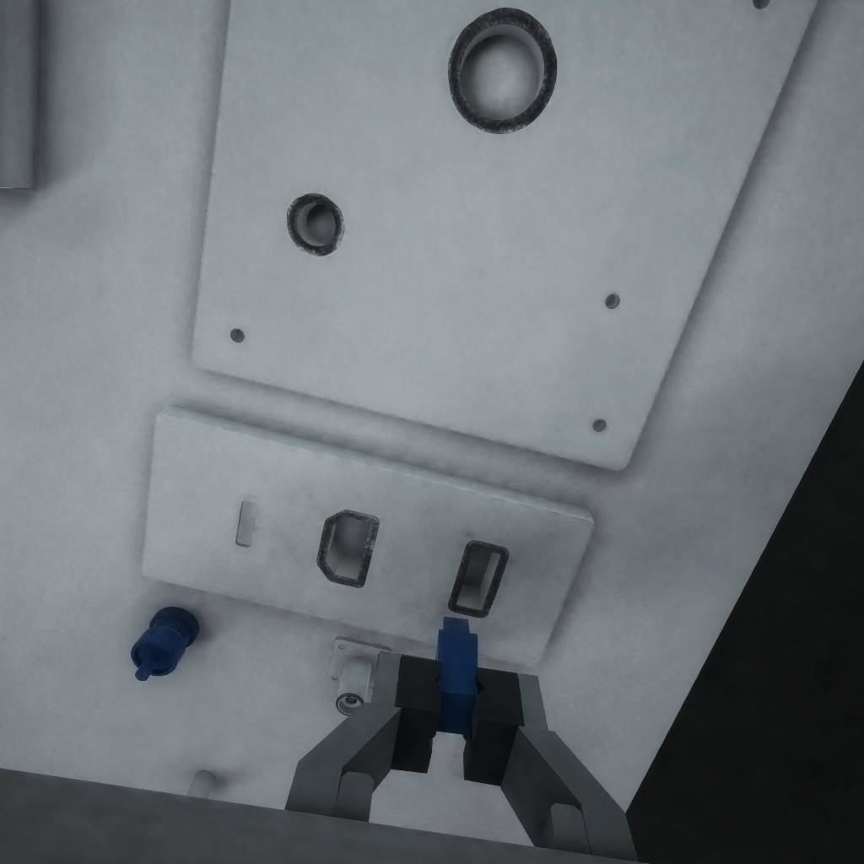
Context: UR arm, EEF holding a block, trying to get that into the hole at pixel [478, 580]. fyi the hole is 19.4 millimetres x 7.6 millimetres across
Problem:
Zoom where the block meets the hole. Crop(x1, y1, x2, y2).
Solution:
crop(300, 450, 650, 800)
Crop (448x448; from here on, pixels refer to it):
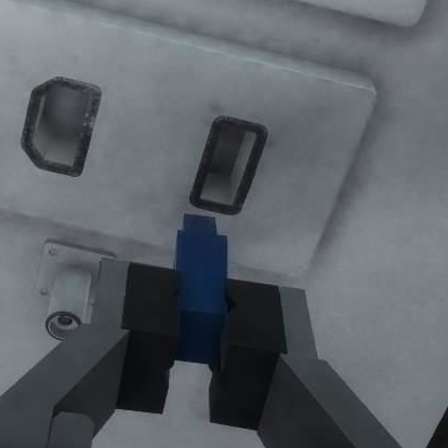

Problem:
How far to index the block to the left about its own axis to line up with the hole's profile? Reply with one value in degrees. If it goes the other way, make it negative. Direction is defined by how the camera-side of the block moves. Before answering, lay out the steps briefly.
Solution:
Across its leading end, its midline runs from (178, 253) to (209, 257)
Matched to the hole, that would run from (178, 251) to (209, 258)
So it's rolled about 7° to the left
So: -7

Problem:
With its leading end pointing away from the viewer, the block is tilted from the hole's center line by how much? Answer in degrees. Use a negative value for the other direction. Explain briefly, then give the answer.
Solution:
If it were straight, the block would be seen about 41° from end-on
It's seen about 30° from end-on
Its back end leans 41 - 30 = 11° toward the viewer, so its leading end points away from the viewer
So: +11

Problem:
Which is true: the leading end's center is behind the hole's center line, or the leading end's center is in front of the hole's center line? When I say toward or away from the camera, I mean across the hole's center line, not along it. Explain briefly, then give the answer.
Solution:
Leading end at (193, 255), hole at (227, 167)
Gap along the axis ≈ 12.0 mm
Pushed straight in, it lands at (194, 217)
Its miss has a component of 50.2 px away from the viewer
Scale that way ≈ 3.84 px/mm
Offset = 50.2 / 3.84 = 13.1 mm
So: behind

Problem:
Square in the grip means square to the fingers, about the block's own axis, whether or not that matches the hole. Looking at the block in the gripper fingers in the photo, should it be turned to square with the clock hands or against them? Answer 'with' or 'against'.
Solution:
with

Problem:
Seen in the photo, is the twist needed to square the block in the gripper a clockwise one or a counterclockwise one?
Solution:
It's a clockwise twist.

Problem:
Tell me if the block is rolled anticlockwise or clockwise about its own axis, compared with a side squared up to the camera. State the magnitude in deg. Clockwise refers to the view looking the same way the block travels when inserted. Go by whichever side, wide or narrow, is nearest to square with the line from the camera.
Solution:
clockwise, 10°

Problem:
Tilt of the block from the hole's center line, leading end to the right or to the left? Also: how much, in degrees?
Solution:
left, 2°

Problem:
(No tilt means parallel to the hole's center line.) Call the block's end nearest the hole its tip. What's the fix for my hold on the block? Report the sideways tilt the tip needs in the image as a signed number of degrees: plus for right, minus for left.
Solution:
2°
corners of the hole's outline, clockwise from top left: (222, 125), (257, 133), (232, 207), (199, 199)
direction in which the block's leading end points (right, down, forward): [0.01, -0.18, 0.98]
